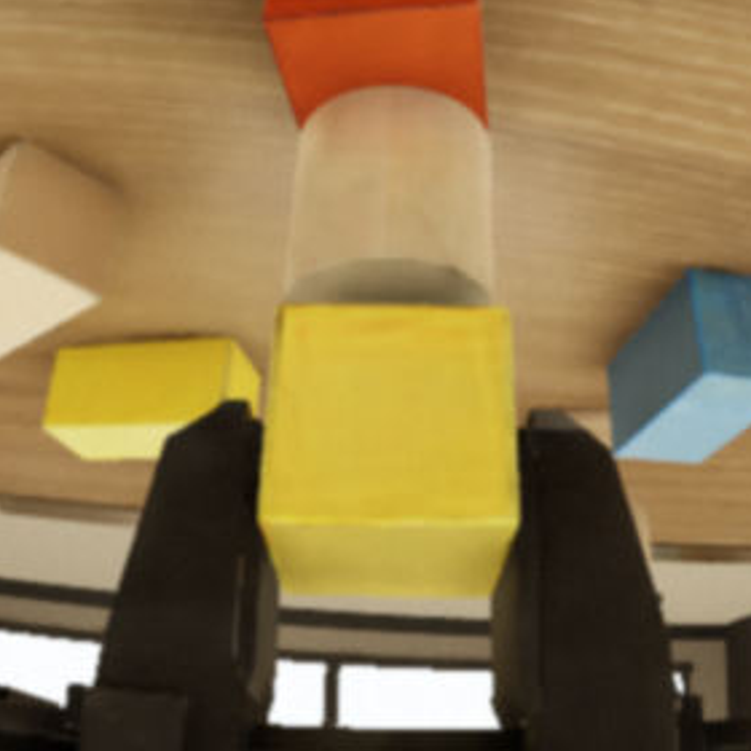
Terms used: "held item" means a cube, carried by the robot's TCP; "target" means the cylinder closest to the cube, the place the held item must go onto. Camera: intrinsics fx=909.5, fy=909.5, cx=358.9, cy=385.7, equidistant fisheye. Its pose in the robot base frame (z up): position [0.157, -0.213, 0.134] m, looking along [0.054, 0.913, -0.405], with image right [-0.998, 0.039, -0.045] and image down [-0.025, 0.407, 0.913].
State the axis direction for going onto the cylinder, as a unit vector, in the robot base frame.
[0.00, 0.00, -1.00]
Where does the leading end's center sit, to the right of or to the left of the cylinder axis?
right
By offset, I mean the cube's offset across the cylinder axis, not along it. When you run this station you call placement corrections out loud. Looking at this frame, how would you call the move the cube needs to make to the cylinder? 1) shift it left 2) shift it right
1
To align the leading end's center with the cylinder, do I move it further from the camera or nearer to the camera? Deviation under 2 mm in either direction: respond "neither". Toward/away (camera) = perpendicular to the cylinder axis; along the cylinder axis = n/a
neither
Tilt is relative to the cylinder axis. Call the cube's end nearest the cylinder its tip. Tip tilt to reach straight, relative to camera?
6° toward the camera.
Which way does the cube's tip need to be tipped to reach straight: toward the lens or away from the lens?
Toward the lens, by 6°.
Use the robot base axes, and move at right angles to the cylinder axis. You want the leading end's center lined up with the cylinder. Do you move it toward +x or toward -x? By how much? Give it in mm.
+x, 1 mm
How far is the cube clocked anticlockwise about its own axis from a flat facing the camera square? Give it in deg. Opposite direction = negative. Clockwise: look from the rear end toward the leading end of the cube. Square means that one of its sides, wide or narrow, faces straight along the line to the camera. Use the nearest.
0
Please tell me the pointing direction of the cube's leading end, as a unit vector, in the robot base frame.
[0.02, 0.10, -1.00]
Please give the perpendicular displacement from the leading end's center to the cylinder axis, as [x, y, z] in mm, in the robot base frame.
[0.6, -0.2, 0.0]
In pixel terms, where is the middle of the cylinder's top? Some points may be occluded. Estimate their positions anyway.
(388,313)
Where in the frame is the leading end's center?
(391,362)
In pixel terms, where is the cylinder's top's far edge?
(387,359)
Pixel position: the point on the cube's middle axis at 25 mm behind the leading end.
(389,534)
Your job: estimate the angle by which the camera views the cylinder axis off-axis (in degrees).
61°
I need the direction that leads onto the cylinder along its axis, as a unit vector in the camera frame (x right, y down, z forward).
[0.05, -0.91, 0.41]
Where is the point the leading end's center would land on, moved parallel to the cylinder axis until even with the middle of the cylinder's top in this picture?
(393,314)
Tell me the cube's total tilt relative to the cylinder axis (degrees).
6°
